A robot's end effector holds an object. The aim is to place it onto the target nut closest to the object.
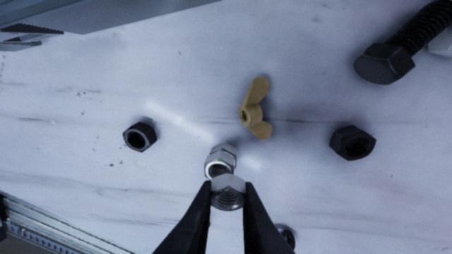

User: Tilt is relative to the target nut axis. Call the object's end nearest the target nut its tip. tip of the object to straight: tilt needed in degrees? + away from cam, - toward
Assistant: +6°
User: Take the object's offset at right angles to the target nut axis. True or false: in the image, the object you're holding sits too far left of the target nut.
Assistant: False
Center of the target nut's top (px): [218, 172]
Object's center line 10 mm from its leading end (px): [227, 198]
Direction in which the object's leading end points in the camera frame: [0.03, -0.51, 0.86]
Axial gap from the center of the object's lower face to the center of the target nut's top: 12.3 mm
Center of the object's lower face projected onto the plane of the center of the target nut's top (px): [229, 173]
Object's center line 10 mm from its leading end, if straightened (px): [226, 196]
